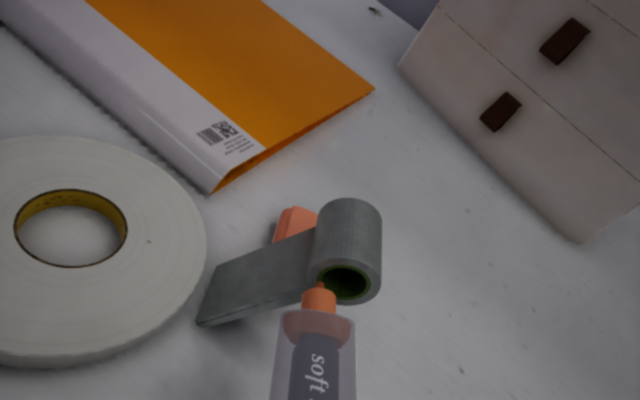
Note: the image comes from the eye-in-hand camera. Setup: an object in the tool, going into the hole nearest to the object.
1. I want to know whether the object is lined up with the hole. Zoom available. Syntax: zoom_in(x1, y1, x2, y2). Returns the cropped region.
zoom_in(220, 240, 380, 400)
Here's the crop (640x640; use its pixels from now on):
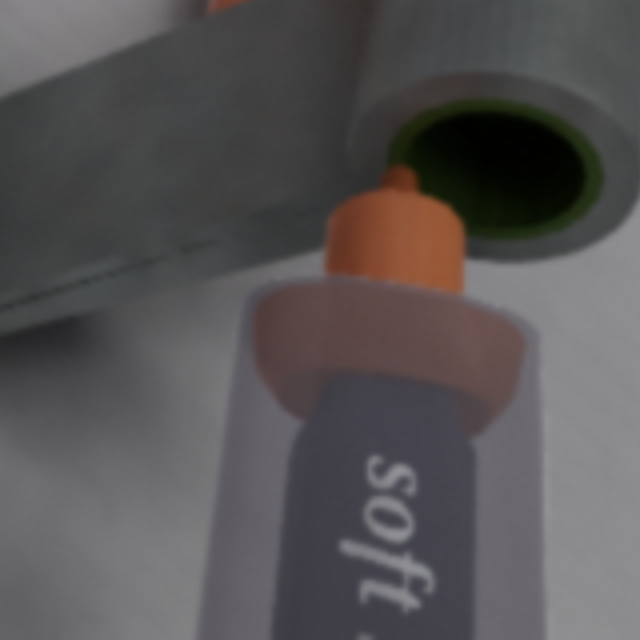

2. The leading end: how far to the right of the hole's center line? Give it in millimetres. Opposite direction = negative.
-8

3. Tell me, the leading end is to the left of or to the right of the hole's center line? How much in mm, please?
left, 8 mm

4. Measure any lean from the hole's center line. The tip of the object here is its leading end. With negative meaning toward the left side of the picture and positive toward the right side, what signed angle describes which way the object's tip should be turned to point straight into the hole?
+4°

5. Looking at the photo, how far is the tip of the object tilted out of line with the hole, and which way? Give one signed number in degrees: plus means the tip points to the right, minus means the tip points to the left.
-4°

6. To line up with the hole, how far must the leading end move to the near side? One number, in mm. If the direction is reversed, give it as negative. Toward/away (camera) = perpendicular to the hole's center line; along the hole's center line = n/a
+1

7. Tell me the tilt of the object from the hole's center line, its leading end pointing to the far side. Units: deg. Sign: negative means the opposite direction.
-1

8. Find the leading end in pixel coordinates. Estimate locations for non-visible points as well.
x=400, y=169

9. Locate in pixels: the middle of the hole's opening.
x=494, y=172

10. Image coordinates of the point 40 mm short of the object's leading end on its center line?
x=375, y=616

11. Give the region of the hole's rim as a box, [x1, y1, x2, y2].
[404, 111, 585, 229]

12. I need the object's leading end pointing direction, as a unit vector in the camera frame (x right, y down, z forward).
[0.04, -0.65, 0.76]

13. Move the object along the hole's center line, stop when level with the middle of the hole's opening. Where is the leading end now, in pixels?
x=400, y=164
